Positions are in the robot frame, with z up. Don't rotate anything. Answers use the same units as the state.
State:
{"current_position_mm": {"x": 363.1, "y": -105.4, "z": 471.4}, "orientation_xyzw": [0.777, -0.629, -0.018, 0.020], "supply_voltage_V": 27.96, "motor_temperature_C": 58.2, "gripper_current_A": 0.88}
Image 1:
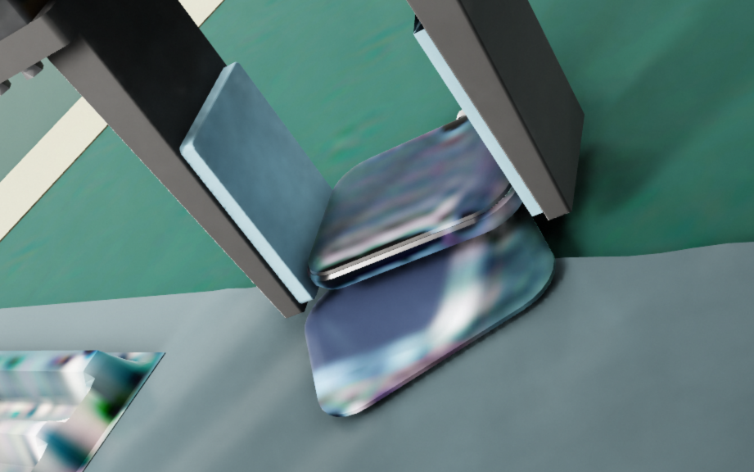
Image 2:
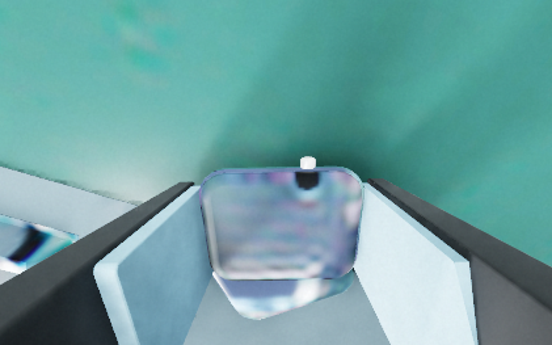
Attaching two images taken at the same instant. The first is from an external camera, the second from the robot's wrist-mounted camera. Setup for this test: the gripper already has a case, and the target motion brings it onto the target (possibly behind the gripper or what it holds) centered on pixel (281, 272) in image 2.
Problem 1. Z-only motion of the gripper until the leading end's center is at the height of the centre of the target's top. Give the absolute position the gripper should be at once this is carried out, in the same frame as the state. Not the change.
{"x": 363.1, "y": -105.4, "z": 469.3}
